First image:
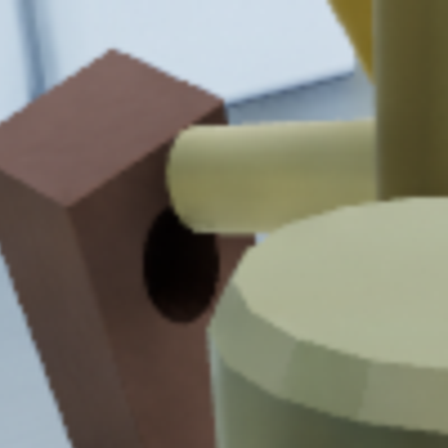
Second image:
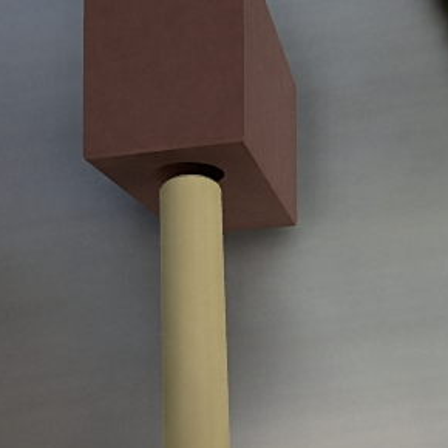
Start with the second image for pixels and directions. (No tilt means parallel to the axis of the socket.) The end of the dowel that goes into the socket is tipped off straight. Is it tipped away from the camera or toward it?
away
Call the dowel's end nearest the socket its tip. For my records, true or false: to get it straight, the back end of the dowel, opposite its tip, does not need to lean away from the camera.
False
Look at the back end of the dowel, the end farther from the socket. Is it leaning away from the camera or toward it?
Toward it
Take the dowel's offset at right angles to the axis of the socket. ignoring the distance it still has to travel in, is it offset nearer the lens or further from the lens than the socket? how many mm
nearer the lens, 9 mm
